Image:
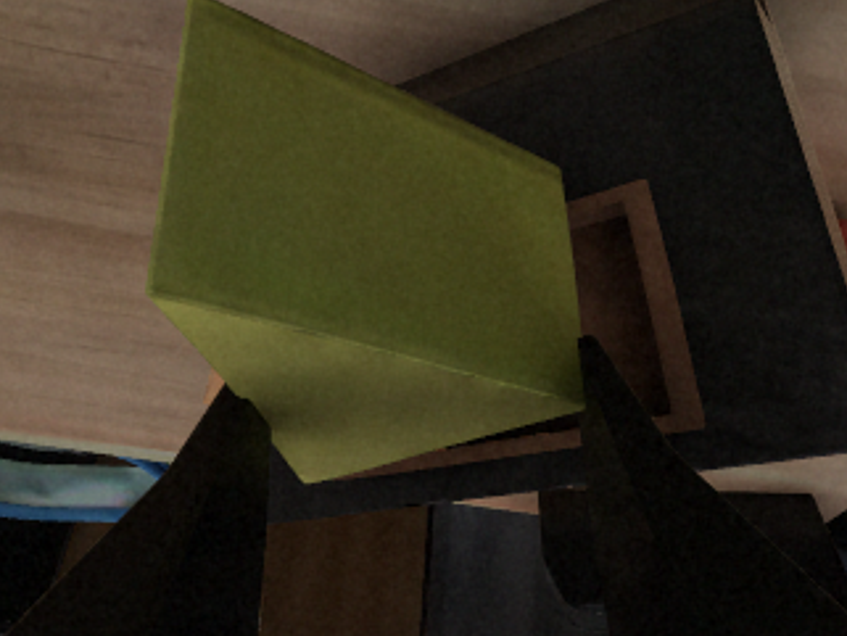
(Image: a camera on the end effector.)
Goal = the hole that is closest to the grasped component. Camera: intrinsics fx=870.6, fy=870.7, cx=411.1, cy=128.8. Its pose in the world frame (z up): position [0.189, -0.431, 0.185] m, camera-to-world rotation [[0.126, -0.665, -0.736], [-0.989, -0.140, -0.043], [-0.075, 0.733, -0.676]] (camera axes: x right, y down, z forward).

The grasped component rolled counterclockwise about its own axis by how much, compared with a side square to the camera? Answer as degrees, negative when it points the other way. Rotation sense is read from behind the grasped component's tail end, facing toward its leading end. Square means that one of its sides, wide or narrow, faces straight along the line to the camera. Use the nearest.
24
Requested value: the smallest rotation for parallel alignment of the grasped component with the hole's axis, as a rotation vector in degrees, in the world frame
[14, -6, -14]
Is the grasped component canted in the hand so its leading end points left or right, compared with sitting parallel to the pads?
Right
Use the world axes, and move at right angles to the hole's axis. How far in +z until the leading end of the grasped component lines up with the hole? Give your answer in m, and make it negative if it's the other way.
-0.001
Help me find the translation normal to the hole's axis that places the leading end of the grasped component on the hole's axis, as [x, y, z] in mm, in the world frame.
[-1.7, 2.7, -0.8]
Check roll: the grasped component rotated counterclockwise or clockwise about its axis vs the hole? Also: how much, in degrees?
3° counterclockwise
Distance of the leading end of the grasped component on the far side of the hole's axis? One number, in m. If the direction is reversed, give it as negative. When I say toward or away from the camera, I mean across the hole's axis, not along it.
-0.003
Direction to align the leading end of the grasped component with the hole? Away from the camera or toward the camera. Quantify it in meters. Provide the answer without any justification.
0.003 m away
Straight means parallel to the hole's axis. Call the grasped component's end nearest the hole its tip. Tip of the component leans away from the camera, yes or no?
No
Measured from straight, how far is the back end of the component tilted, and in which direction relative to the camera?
19°, away from the camera
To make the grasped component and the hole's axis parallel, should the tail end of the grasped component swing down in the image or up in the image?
Down
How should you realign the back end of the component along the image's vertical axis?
Tilt it down
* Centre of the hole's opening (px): (479, 339)
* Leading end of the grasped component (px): (427, 339)
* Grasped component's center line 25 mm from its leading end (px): (317, 311)
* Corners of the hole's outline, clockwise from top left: (327, 282), (623, 201), (675, 414), (349, 464)
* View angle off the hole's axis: 27°
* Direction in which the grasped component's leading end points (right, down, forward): [0.75, 0.33, 0.57]
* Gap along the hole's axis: 0.028 m
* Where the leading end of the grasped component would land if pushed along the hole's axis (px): (493, 340)
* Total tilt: 21°
